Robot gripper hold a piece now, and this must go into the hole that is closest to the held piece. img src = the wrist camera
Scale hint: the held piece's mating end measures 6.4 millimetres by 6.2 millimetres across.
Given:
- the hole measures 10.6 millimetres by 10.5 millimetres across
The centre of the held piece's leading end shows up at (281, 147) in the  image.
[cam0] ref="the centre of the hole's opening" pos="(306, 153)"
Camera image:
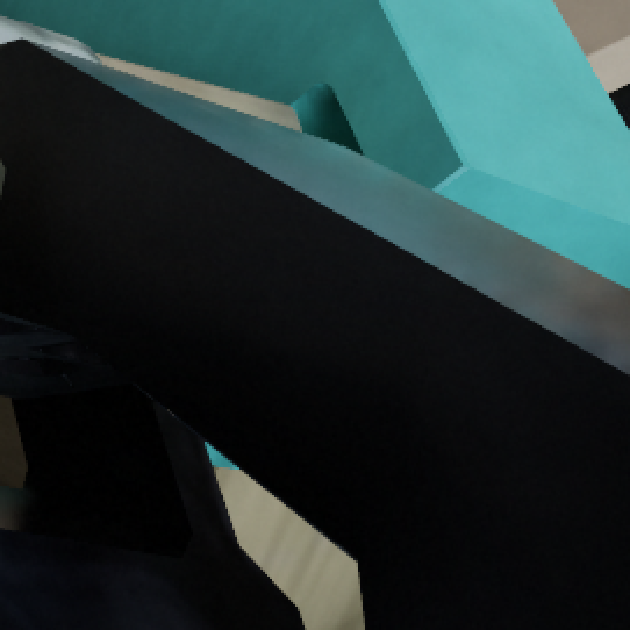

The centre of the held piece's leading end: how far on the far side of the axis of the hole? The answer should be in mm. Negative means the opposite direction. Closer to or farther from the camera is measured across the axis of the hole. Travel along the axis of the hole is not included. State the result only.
2.4
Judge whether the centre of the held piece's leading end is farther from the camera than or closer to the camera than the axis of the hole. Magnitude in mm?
2.4 mm farther
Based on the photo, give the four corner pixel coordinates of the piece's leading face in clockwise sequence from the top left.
(248, 136), (294, 101), (315, 159), (267, 193)
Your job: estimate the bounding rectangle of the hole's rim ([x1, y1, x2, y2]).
[247, 74, 369, 232]
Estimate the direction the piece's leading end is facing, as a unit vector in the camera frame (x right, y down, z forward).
[0.76, 0.19, 0.62]
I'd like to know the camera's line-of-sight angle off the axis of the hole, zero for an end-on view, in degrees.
41.2
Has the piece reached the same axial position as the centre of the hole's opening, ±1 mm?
yes
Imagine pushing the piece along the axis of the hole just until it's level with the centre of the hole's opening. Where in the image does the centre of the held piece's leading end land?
(286, 149)
